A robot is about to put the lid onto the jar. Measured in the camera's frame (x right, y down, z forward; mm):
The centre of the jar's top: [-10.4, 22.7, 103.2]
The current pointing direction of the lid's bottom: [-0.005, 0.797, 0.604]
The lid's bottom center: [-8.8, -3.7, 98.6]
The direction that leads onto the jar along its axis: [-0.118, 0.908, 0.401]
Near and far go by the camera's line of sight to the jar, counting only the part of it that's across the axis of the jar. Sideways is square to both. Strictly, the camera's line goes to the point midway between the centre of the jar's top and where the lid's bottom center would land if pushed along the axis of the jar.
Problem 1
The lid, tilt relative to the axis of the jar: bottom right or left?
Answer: right
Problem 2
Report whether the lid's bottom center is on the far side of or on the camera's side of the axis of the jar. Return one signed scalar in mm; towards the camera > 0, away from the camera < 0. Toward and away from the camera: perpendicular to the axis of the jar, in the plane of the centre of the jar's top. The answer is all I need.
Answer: -6.5
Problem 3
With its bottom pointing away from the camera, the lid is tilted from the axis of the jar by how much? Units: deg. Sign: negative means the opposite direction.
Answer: +13
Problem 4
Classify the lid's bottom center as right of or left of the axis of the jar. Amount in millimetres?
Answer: left, 1.2 mm
